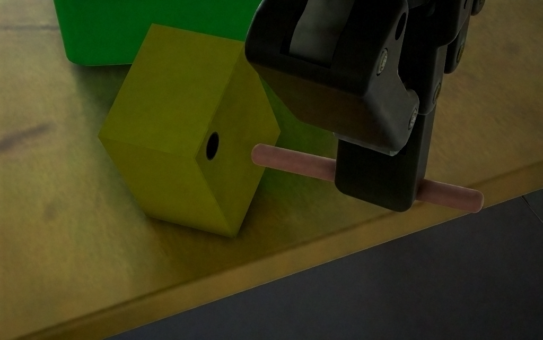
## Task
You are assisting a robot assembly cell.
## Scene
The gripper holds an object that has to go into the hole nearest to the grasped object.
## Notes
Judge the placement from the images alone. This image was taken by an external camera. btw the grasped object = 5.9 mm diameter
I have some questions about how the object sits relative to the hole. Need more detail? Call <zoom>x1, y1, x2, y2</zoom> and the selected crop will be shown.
<zoom>150, 50, 350, 250</zoom>
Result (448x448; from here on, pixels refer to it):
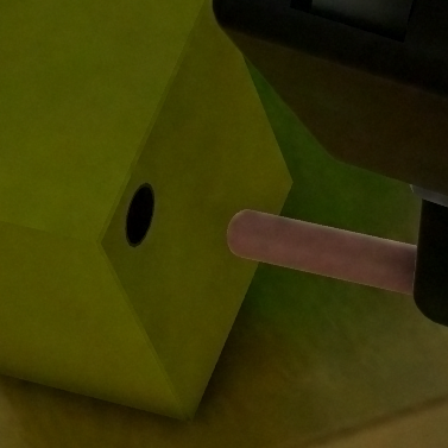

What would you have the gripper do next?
Move the object 1 mm toward the bottom of the picture and 2 mm nearer to the camera. Then push it straight in.

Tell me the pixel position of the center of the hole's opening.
(140, 215)

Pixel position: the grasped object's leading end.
(231, 230)

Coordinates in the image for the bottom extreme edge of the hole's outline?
(133, 243)

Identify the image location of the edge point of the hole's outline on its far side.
(151, 217)

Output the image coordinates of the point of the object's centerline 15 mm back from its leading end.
(343, 254)

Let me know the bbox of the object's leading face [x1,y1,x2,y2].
[221, 207, 241, 253]

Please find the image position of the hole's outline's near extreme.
(128, 212)

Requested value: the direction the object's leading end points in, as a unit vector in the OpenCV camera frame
[-0.91, -0.20, 0.37]

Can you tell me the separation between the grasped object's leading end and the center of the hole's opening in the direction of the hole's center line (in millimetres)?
12

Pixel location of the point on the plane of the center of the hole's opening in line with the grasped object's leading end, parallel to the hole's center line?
(147, 210)

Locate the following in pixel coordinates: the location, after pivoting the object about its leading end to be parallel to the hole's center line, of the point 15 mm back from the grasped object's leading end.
(343, 256)
